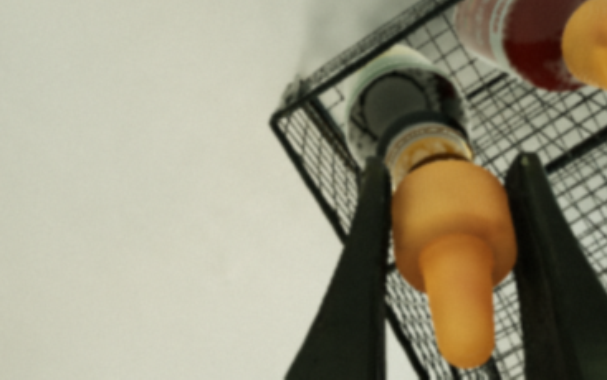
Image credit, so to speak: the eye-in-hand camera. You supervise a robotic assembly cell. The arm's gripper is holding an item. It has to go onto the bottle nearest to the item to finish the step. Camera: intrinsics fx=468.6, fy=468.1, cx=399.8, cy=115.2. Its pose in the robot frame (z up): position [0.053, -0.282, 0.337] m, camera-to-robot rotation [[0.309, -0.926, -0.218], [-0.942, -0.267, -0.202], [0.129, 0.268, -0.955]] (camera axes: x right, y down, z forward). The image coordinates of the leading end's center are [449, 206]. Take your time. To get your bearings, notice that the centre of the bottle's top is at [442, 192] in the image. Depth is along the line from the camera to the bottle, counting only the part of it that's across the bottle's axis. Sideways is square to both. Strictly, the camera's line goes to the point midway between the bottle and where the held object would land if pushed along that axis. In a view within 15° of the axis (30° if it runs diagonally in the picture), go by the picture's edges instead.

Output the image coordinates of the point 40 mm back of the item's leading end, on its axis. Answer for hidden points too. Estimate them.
[464, 336]
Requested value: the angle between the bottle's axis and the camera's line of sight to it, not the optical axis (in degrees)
28°
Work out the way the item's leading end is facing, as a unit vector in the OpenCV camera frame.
[0.01, -0.49, 0.87]
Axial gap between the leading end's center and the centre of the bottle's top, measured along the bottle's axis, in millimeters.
9.6 mm
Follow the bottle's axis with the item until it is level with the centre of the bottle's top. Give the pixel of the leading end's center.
[441, 191]
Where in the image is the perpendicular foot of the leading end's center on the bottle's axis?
[450, 207]
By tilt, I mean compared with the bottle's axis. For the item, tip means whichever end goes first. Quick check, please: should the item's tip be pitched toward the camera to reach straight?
No
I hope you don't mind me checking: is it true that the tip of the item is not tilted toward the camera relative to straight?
No
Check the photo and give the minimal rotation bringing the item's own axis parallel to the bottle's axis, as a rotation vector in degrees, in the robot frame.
[3, 16, 0]
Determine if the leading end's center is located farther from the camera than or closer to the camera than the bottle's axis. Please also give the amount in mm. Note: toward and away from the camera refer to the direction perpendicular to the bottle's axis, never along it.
Closer, 0.4 mm
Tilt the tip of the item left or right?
Left
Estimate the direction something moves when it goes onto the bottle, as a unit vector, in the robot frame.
[0.00, 0.00, -1.00]
